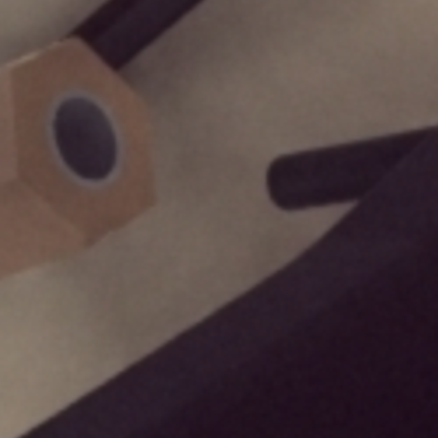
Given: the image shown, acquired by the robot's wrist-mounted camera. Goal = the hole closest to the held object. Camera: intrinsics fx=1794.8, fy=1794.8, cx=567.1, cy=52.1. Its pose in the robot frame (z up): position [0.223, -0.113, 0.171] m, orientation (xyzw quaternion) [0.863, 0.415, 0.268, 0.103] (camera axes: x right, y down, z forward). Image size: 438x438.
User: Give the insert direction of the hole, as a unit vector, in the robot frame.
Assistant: [0.00, -0.83, -0.56]
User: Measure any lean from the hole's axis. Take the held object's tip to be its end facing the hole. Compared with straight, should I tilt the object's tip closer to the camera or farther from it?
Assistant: Farther from the camera.
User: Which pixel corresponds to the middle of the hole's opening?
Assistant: (86, 138)
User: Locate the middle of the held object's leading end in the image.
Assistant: (274, 185)
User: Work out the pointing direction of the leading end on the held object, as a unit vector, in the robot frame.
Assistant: [-0.20, -0.83, -0.53]
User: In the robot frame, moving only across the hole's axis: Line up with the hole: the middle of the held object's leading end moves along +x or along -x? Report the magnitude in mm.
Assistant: 7.1 mm -x
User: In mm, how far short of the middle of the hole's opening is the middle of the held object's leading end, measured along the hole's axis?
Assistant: 14.4 mm
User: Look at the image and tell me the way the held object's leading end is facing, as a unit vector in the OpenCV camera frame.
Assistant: [-0.94, 0.18, 0.29]
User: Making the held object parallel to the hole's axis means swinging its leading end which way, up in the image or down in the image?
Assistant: Down
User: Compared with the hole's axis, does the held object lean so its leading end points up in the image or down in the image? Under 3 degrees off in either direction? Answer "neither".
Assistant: Up
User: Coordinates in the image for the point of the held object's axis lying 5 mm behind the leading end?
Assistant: (335, 174)
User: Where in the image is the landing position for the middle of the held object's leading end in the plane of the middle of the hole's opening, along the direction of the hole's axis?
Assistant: (129, 234)
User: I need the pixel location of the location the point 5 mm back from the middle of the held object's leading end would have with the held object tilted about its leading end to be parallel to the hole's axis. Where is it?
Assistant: (328, 166)
